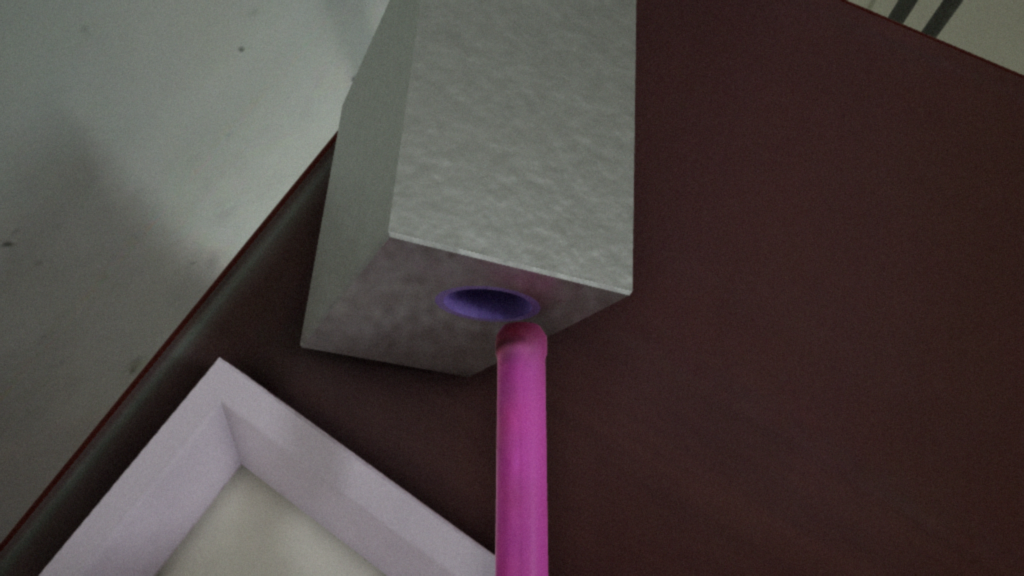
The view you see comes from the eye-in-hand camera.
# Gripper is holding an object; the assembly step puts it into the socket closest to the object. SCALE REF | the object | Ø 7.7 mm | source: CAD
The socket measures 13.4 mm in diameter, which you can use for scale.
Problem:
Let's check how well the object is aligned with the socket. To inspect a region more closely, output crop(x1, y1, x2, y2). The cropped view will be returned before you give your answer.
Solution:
crop(390, 160, 720, 490)
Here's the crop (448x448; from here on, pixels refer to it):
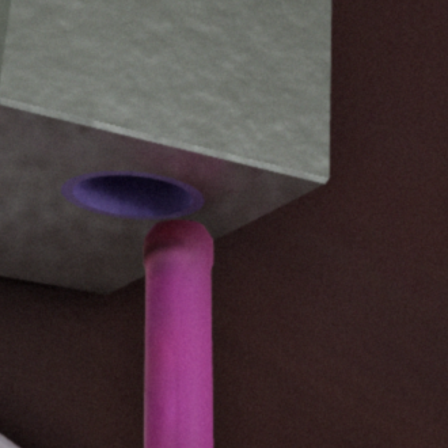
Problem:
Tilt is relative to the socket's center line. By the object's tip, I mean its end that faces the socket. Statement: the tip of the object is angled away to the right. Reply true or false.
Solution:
false
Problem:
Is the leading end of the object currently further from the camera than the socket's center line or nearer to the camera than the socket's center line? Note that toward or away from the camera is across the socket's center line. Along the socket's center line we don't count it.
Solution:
Further
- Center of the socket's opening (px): (132, 196)
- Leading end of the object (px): (178, 228)
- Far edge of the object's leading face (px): (176, 238)
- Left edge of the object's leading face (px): (143, 227)
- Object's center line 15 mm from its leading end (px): (178, 362)
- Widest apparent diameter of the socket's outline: 120 px
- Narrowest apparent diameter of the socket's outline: 40 px
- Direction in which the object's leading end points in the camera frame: [0.00, -0.93, 0.36]
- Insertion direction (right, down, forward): [0.07, -0.93, 0.35]
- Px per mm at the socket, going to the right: 8.9
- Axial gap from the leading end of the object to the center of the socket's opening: 3.0 mm
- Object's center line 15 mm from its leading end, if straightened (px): (168, 361)
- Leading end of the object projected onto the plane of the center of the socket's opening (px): (179, 202)
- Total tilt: 4°
